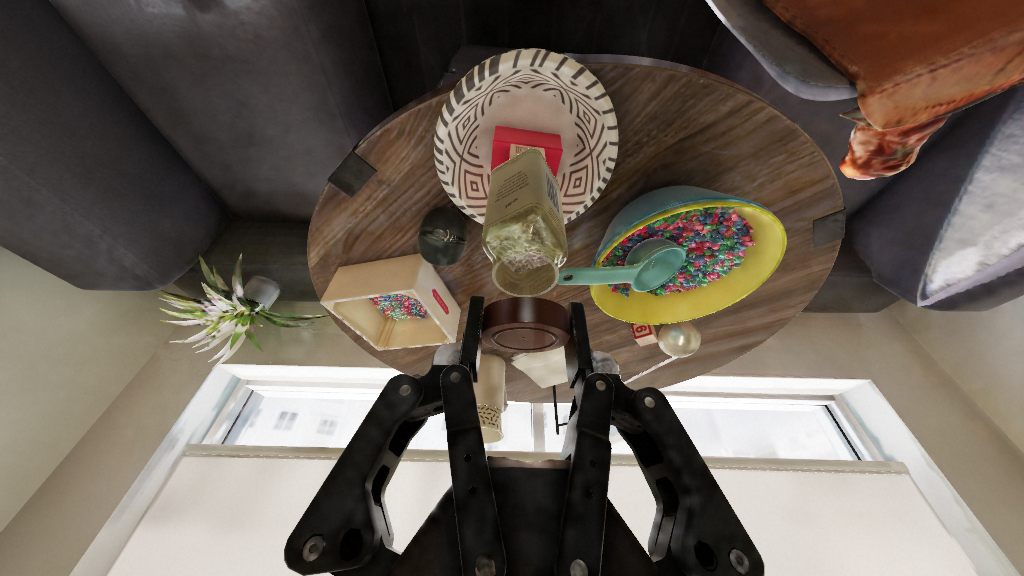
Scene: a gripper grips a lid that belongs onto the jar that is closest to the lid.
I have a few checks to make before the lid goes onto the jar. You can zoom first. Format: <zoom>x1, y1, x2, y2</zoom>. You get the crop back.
<zoom>450, 210, 620, 380</zoom>
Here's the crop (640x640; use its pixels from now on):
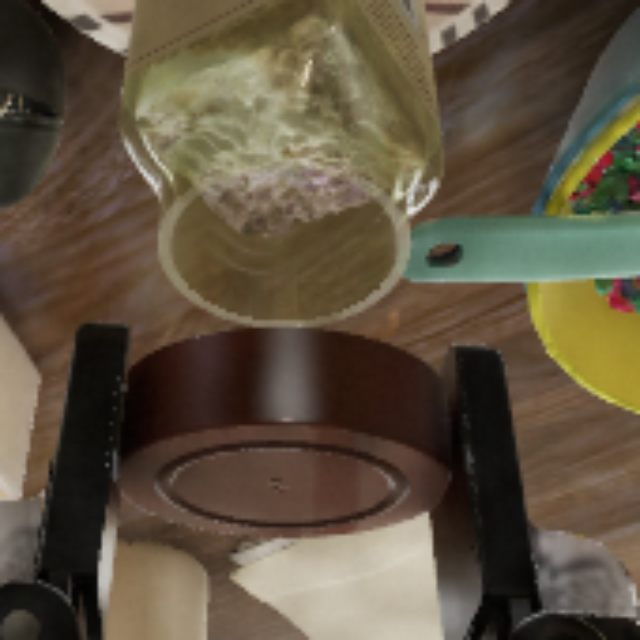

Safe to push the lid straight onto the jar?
No. Tilt the lid's rear end 11° nearer to the camera, pivoting on its leading end. Then push it straight on.

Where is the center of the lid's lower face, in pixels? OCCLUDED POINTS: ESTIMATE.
(282, 401)

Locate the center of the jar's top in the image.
(283, 251)

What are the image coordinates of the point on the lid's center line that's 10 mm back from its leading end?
(281, 471)

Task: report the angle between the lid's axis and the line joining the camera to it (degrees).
67°

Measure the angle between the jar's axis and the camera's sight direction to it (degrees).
48°

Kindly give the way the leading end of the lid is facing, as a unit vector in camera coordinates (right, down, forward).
[0.03, -0.87, 0.48]

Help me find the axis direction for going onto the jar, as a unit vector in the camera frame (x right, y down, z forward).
[0.03, -0.77, 0.64]

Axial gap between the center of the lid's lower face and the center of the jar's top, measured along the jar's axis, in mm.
27.6 mm

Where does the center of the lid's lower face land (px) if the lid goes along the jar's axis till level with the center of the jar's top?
(282, 250)
